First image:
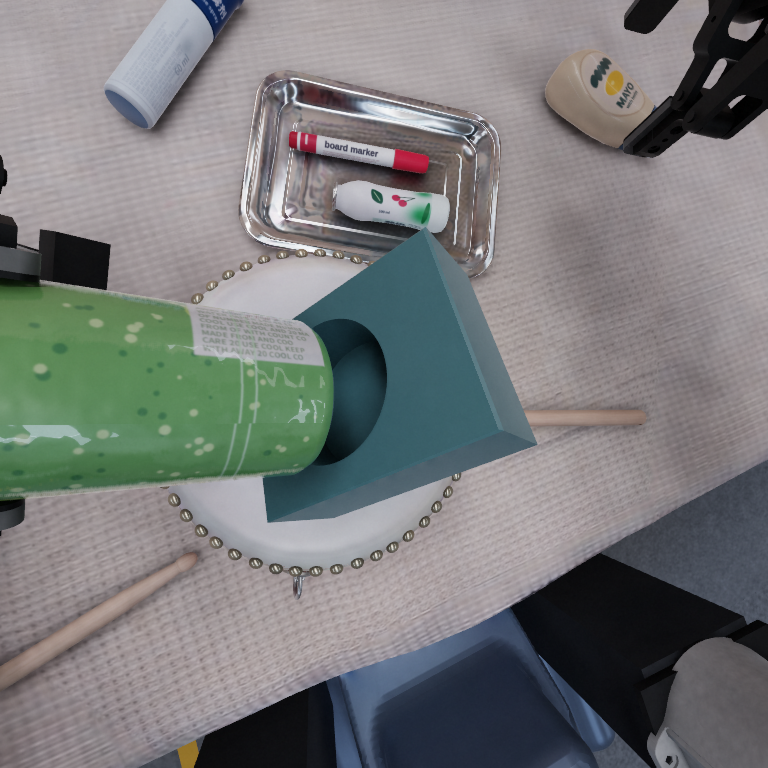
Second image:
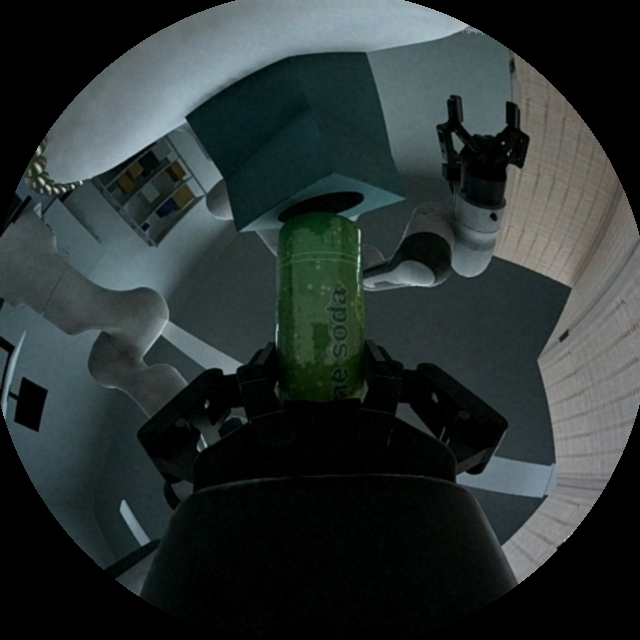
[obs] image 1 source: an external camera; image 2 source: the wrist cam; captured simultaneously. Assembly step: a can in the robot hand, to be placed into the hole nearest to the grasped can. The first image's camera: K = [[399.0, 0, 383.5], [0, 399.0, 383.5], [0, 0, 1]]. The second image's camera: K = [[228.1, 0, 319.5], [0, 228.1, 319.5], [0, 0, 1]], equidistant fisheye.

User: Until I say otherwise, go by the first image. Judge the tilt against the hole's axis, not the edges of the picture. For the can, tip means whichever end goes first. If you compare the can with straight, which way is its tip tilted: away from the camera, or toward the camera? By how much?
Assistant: Toward the camera, 17 degrees

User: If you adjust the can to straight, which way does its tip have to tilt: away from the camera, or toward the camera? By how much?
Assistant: Away from the camera, 17 degrees

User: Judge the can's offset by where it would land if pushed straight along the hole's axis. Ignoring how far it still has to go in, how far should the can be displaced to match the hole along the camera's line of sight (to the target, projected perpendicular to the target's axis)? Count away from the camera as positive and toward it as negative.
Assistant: +3.4 mm

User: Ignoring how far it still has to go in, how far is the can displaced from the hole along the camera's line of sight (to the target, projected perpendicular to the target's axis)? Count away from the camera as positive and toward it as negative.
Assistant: -3.4 mm

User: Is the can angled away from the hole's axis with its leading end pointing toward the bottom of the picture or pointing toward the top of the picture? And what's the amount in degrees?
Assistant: 13° up

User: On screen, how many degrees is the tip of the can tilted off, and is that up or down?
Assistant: 13°, up

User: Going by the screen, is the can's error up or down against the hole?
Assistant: The error is down on the screen.
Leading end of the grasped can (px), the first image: (304, 397)
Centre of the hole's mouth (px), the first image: (324, 389)
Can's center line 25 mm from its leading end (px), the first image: (236, 395)
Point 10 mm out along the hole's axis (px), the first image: (307, 384)
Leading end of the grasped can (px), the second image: (319, 228)
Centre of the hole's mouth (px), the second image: (321, 208)
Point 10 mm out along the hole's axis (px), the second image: (325, 222)
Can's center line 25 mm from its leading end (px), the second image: (319, 261)
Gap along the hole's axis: 12.4 mm
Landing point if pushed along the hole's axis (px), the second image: (314, 211)
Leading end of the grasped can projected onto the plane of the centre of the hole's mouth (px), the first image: (326, 403)
